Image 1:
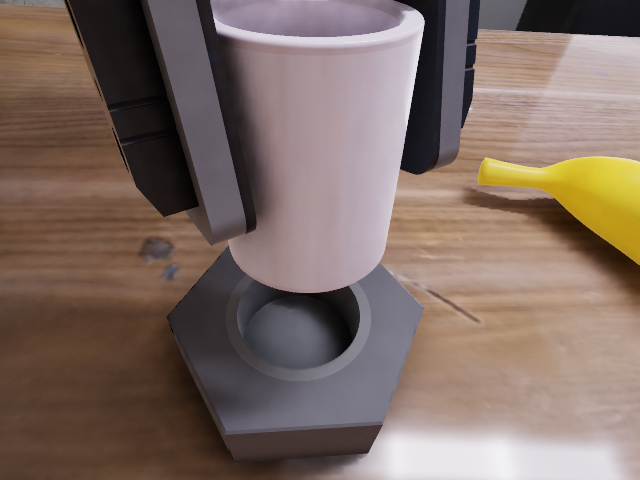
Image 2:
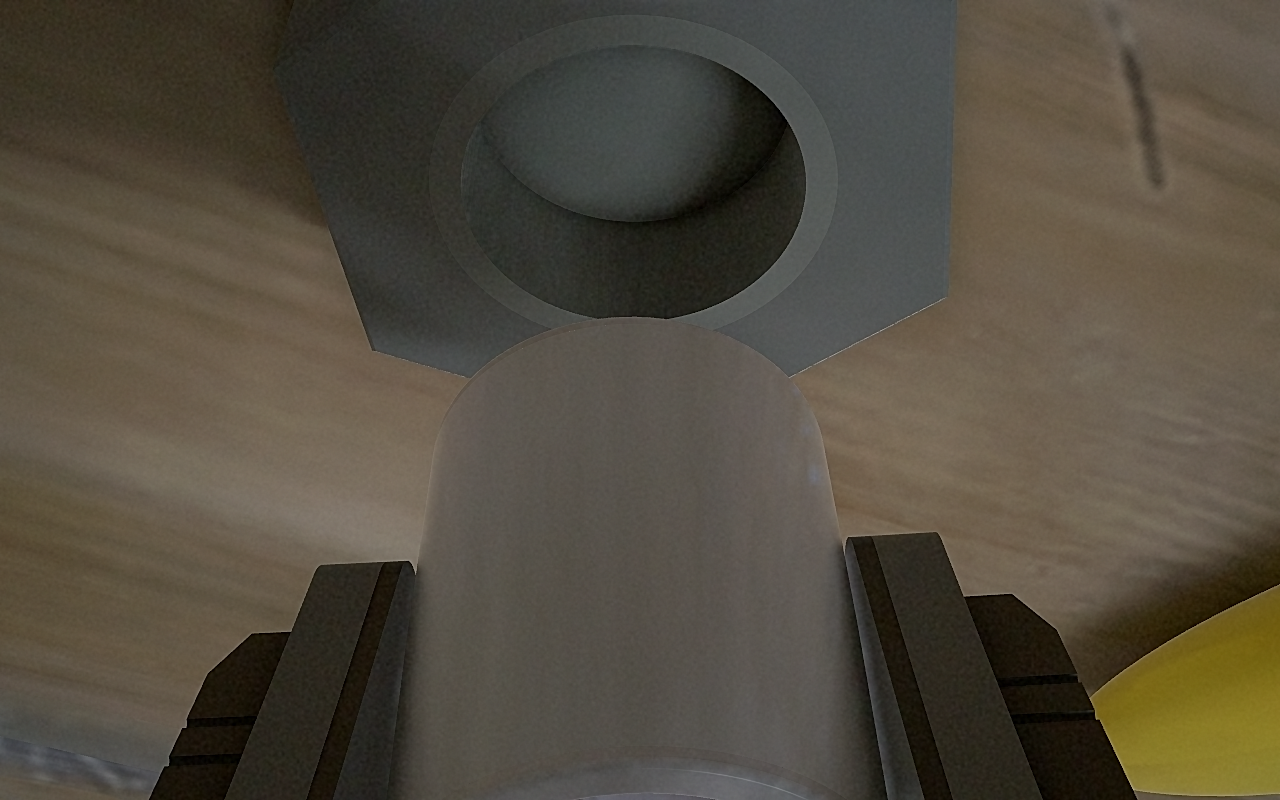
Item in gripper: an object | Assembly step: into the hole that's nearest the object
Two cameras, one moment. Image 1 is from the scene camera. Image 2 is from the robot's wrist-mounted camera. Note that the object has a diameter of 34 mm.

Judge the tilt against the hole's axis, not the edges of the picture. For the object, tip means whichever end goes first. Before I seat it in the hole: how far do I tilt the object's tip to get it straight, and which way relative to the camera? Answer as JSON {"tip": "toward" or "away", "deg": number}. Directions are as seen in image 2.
{"tip": "toward", "deg": 7}
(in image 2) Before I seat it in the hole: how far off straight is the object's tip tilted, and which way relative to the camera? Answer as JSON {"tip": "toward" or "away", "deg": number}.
{"tip": "away", "deg": 7}
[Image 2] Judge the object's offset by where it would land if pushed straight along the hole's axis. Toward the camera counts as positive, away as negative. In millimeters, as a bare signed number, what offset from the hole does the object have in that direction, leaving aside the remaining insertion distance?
-3.2
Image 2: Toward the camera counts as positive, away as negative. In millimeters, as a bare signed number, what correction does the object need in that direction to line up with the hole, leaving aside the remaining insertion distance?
3.2
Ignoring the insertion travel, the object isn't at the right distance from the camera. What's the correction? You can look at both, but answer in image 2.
Bring it closer to the camera.
